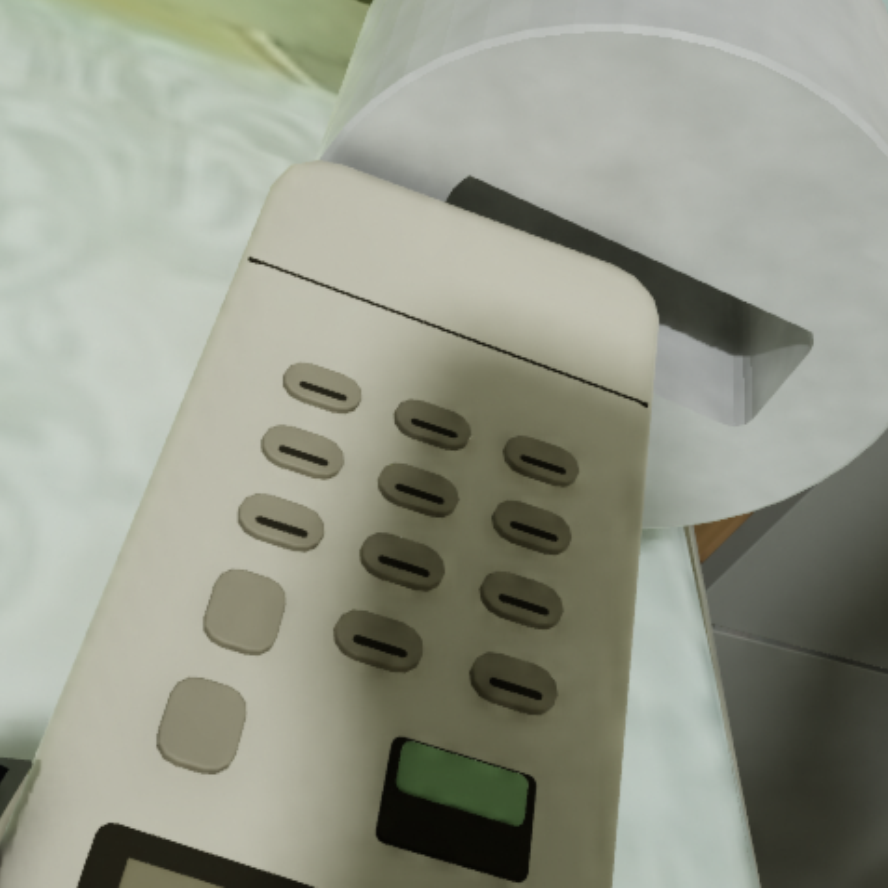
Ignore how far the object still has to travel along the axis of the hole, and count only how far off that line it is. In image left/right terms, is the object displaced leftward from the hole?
Yes
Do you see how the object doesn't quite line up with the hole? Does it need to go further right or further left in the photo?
It needs to go further right.
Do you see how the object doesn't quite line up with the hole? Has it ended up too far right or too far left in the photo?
It's ended up too far left.
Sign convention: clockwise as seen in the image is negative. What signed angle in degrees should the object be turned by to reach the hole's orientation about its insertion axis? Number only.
-6
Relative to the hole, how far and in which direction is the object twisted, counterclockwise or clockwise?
It's twisted 6° counterclockwise.
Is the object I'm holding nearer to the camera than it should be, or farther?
It's nearer than it should be.
